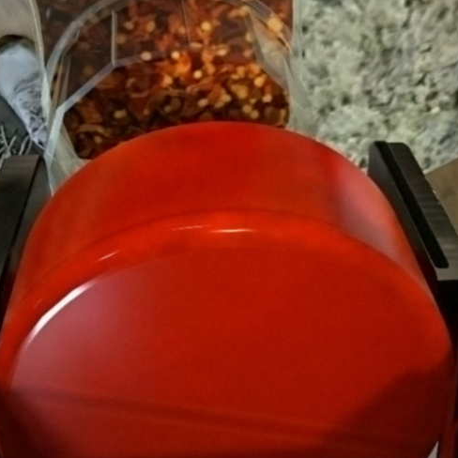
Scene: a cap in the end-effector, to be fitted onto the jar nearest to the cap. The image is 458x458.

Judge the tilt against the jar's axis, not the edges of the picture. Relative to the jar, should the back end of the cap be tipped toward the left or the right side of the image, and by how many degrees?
Toward the right side, 3 degrees
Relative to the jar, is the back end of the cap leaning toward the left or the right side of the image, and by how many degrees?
Toward the left side, 3 degrees
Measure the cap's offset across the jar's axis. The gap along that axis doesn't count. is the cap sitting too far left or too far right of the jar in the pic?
too far right
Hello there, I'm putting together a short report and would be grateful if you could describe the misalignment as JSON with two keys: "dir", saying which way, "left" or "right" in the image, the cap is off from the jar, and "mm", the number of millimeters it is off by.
{"dir": "right", "mm": 2.3}
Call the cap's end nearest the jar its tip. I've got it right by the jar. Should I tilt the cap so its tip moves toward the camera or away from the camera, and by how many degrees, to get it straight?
Tip toward the camera, 8°
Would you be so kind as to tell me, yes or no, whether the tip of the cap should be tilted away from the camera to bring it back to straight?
No
